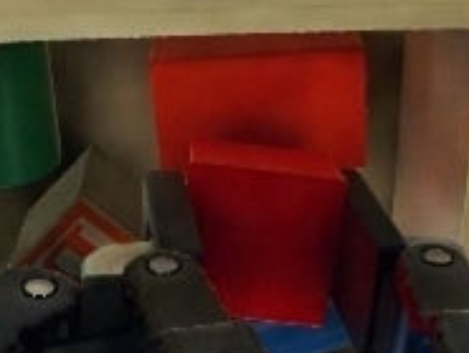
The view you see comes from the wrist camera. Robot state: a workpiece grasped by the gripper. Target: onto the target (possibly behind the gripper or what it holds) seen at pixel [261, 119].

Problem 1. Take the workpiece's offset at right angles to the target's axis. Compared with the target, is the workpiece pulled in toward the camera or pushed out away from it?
Pushed out
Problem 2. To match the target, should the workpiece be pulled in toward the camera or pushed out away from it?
Pulled in
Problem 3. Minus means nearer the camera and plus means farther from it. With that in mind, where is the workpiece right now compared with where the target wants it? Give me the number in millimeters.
+17 mm
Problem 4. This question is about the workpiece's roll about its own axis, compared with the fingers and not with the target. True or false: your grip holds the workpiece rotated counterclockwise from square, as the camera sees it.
False
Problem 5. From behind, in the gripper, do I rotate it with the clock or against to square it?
against
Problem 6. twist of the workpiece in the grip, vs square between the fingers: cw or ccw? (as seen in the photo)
cw
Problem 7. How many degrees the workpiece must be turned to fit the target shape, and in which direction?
12° counterclockwise
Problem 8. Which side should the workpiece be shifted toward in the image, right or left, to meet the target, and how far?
Right, 4 mm
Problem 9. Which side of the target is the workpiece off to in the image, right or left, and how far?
Left, 4 mm
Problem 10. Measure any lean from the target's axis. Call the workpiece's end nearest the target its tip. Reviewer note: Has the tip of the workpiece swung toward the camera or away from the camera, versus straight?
The tip has swung 16° away from the camera.
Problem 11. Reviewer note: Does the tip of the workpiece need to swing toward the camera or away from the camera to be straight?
The tip needs to swing 16° toward the camera.
